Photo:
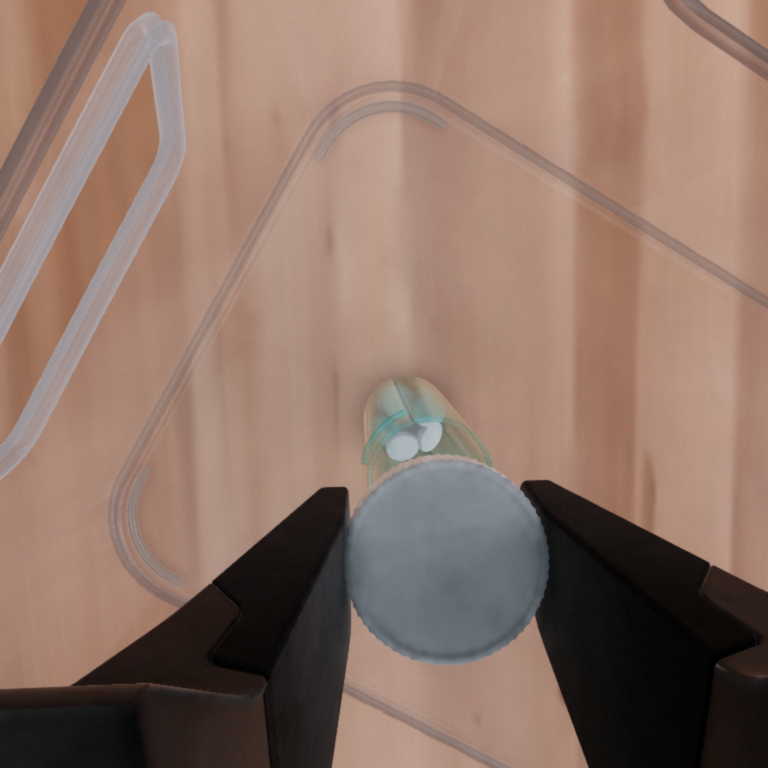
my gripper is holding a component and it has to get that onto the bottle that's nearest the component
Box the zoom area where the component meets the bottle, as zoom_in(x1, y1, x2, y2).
zoom_in(260, 350, 670, 760)
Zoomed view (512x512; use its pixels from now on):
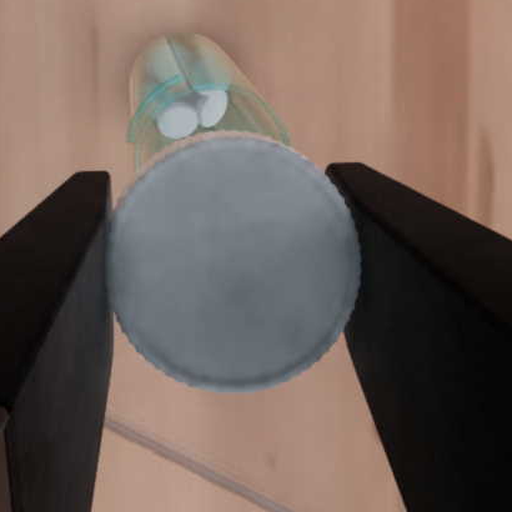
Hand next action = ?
Swing the component's tail end 8 degrees away from the camera, pivoting on its leading end. Move the component 0.21 cm right. Then push it straight on.
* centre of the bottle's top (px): [213, 161]
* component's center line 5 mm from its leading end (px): [232, 262]
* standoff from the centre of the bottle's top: 3.24 cm
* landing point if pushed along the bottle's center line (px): [200, 168]
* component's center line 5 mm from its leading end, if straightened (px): [233, 268]
